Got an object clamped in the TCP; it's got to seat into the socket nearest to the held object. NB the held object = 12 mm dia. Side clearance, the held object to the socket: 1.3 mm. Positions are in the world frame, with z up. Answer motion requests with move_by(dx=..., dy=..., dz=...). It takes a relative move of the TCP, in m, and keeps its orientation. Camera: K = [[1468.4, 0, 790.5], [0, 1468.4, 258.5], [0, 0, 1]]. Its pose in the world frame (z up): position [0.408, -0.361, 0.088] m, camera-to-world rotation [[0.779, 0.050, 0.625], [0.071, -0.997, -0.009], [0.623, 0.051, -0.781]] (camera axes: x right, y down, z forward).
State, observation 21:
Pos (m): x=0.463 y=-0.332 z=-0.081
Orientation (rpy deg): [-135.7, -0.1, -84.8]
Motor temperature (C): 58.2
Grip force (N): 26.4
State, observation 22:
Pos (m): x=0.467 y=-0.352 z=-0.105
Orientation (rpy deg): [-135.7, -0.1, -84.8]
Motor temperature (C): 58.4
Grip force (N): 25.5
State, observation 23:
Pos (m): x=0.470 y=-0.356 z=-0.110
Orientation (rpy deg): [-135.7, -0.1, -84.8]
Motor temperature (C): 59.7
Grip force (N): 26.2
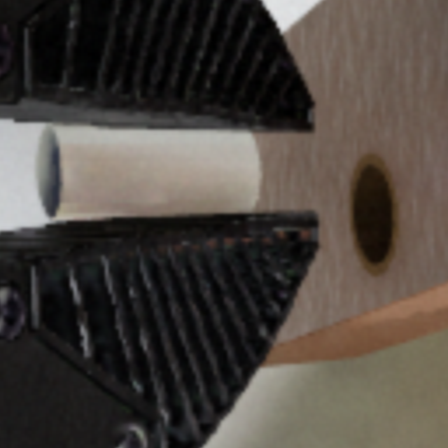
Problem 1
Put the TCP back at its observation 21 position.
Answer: move_by(dx=-0.007, dy=0.024, dz=0.029)
